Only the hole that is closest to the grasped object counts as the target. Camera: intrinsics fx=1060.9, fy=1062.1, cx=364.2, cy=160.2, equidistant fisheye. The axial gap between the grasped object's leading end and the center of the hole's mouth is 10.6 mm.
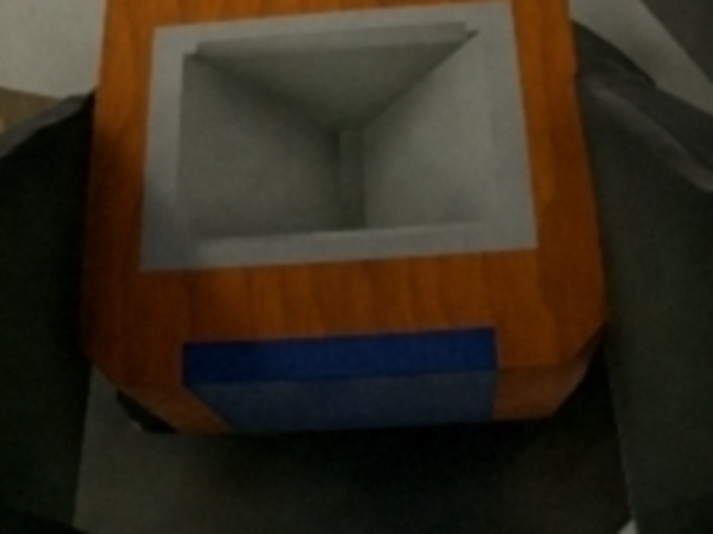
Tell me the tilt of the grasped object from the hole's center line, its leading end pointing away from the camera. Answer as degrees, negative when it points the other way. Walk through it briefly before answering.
Leading end at [357, 223]
30 mm back along its center line: [333, 136]
If it were straight, that would be at [319, 96]
The difference has a component of 38.9 px closer to the camera
At about 6.08 px/mm, that's 38.9 / 6.08 = 6.4 mm
Its rear end leans asin(6.4 / 30) = 12° that way, so its leading end points farther from the camera
So: +12
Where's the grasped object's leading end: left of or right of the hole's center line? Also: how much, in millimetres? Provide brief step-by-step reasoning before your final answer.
Leading end at [357, 223], hole at [330, 252]
Gap along the axis ≈ 10.6 mm
Pushed straight in, it lands at [368, 259]
Its miss has a component of 34.3 px right
Scale that way ≈ 6.29 px/mm
Offset = 34.3 / 6.29 = 5.5 mm
So: 5.5 mm right
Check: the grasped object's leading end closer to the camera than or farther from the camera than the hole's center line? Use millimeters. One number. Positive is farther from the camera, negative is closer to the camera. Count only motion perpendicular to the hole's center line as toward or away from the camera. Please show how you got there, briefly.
Leading end at [357, 223], hole at [330, 252]
Gap along the axis ≈ 10.6 mm
Pushed straight in, it lands at [368, 259]
Its miss has a component of 18.8 px closer to the camera
Scale that way ≈ 5.3 px/mm
Offset = 18.8 / 5.3 = 3.5 mm
So: -3.5
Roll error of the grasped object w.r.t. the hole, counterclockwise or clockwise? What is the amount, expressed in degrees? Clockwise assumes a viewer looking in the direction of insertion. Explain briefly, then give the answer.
Across its leading end, its midline runs from [157, 235] to [564, 209]
Matched to the hole, that would run from [159, 219] to [565, 226]
So it's rolled about 5° counterclockwise
So: 5° counterclockwise
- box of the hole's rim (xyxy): [109, 92, 528, 440]
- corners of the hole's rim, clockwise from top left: [179, 106], [527, 92], [528, 440], [109, 429]
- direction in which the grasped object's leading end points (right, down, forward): [0.09, 0.41, 0.91]
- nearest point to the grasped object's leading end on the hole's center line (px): [317, 216]
